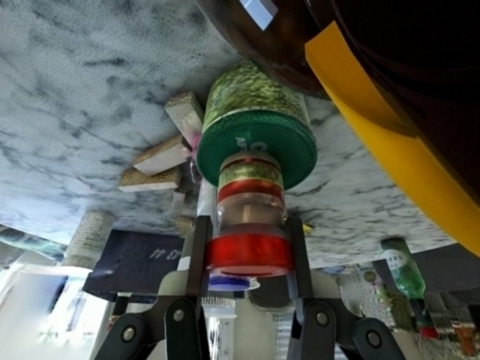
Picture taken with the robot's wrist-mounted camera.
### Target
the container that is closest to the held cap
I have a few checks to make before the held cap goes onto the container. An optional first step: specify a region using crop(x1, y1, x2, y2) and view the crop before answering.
crop(160, 160, 320, 320)
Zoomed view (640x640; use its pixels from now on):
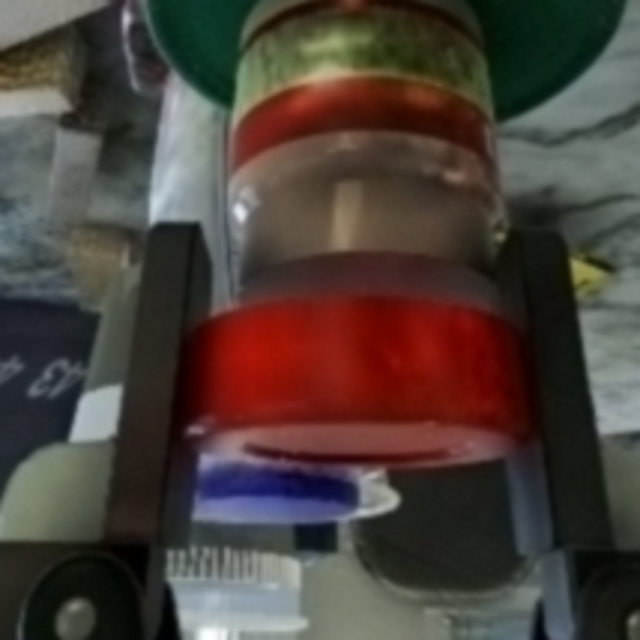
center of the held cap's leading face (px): [353, 342]
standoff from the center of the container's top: 9.0 mm
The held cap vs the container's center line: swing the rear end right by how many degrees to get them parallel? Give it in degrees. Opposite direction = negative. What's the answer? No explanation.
-0.3
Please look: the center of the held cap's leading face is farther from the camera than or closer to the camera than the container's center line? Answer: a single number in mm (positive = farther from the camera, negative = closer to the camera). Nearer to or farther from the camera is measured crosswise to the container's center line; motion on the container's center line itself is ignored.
-10.4
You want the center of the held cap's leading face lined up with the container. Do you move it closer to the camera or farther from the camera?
farther
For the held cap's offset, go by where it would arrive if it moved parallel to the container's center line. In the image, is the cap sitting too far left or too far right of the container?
Left
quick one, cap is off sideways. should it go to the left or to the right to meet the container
to the right
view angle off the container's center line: 70.2°
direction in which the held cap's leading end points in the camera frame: [0.01, -0.85, 0.52]
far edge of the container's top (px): [366, 344]
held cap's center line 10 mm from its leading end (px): [355, 421]
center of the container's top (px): [366, 304]
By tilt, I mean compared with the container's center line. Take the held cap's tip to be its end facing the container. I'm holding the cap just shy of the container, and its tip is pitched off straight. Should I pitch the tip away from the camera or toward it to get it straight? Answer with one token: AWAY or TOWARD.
AWAY
